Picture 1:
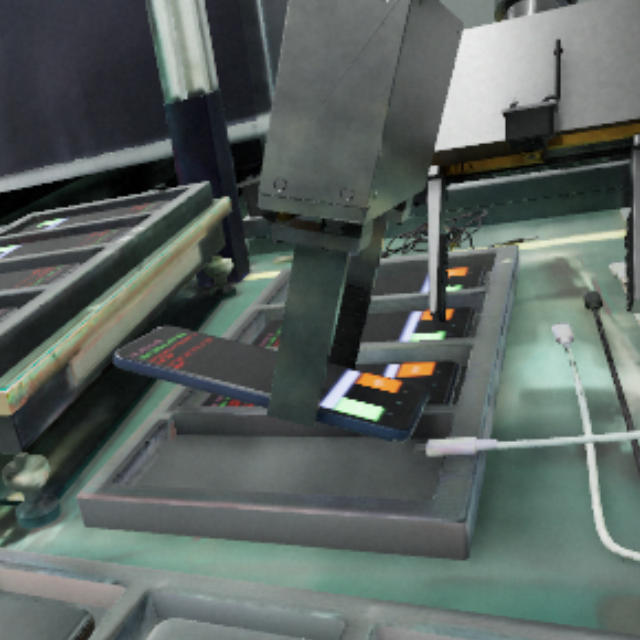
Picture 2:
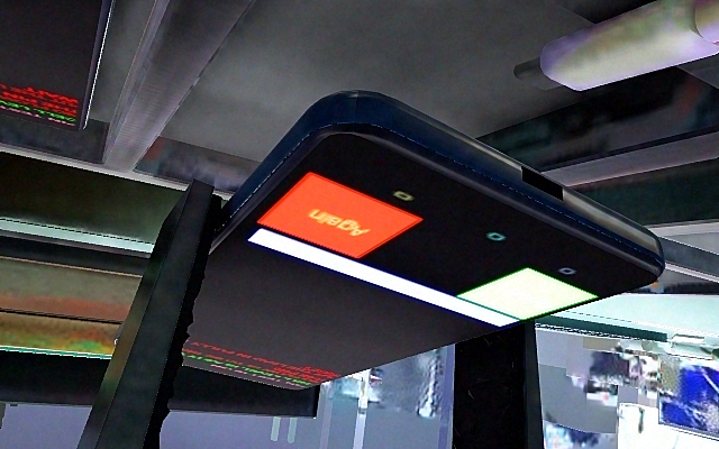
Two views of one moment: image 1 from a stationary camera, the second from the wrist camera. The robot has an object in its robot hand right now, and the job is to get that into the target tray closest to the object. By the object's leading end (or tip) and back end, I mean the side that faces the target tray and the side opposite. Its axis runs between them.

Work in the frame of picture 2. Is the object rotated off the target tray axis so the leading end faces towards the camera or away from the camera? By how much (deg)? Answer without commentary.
away, 18°

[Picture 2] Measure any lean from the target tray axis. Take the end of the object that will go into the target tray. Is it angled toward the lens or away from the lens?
Away from the lens

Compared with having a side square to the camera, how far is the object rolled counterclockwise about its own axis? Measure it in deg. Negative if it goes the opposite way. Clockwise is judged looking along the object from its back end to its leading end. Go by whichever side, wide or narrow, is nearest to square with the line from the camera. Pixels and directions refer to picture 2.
-24

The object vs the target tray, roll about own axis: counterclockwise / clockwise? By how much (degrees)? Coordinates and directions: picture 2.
clockwise, 1°
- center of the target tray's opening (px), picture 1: [278, 449]
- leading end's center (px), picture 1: [266, 384]
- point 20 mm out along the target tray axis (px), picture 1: [273, 417]
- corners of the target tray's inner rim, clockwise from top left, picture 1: [171, 413], [456, 412], [433, 500], [109, 483]
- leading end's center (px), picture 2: [311, 294]
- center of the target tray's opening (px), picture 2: [339, 154]
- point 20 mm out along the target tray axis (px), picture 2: [330, 223]
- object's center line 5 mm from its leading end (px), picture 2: [308, 311]
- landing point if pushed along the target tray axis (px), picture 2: [331, 153]
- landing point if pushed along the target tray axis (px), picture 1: [277, 447]
